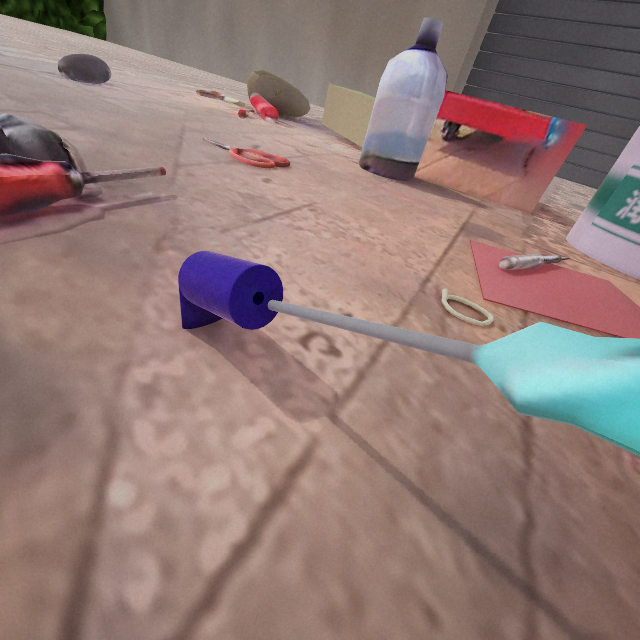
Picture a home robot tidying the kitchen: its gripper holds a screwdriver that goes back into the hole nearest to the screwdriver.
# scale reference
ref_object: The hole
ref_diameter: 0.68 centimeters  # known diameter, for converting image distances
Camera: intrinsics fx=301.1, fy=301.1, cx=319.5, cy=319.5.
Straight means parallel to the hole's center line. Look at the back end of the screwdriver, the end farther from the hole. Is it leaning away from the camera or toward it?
Toward it
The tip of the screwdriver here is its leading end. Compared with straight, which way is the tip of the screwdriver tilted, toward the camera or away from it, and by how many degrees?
Away from the camera, 6°
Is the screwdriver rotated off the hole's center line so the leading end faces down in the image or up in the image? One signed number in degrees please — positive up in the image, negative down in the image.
-4
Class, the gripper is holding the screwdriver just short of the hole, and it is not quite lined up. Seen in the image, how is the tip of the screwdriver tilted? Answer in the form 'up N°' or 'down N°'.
down 4°
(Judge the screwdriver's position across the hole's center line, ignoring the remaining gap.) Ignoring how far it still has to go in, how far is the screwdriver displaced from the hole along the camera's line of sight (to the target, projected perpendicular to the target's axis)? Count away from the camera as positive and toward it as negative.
+2.6 mm
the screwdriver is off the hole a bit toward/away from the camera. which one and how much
away, 2.6 mm
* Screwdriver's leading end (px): x=272, y=304
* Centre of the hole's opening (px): x=258, y=298
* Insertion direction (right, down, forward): [-0.74, -0.27, 0.62]
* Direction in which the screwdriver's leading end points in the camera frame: [-0.70, -0.18, 0.70]
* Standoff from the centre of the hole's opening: 8.1 mm
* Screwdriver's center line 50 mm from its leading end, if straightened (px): x=354, y=336
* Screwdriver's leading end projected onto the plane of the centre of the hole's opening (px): x=261, y=301
